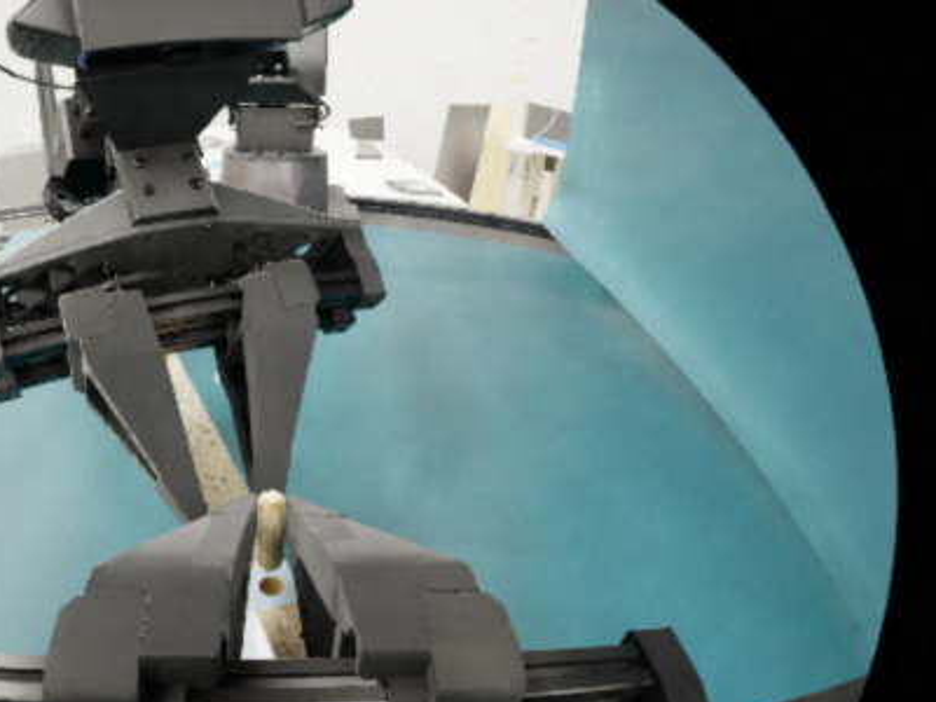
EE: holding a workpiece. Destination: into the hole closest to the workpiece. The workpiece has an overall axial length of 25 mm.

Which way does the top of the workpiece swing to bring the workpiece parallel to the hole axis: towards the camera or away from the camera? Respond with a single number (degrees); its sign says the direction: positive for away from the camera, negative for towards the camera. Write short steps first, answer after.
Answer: If it were straight, the workpiece would be seen about 42° from end-on
It's seen about 49° from end-on
Its top leans 49 - 42 = 7° away from the camera, so its lower end points towards the camera
Final answer: -7

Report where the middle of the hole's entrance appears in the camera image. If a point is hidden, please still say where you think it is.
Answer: (271, 586)

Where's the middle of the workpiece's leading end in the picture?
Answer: (270, 564)

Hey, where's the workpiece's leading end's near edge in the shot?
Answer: (269, 572)

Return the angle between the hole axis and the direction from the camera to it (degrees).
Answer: 40 degrees

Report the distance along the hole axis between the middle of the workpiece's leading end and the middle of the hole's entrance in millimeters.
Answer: 9.7 mm

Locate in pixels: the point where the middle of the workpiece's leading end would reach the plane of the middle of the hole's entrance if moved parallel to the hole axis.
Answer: (269, 584)

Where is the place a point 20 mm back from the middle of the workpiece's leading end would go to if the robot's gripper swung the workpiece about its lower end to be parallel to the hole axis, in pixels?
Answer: (271, 516)
